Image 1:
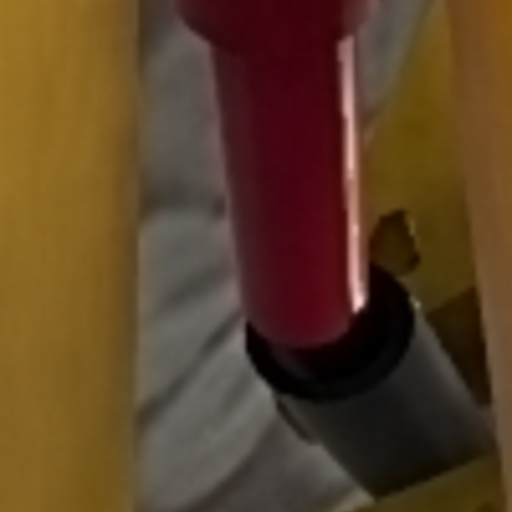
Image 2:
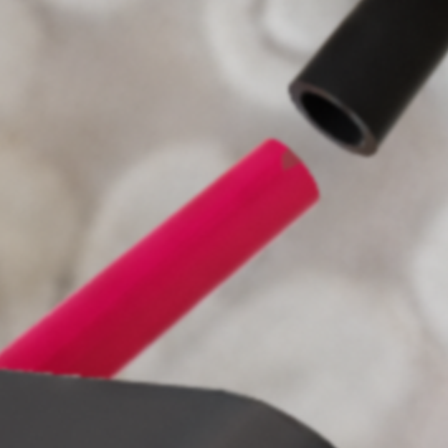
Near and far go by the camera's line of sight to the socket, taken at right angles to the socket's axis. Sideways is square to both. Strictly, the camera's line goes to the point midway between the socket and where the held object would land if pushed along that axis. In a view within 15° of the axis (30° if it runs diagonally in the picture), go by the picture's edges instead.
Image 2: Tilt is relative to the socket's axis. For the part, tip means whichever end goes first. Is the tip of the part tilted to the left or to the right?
The tip is tilted to the right.
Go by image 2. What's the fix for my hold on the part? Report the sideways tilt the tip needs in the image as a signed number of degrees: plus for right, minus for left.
-12°
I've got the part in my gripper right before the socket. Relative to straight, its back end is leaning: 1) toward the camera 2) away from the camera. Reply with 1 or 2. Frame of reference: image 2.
1
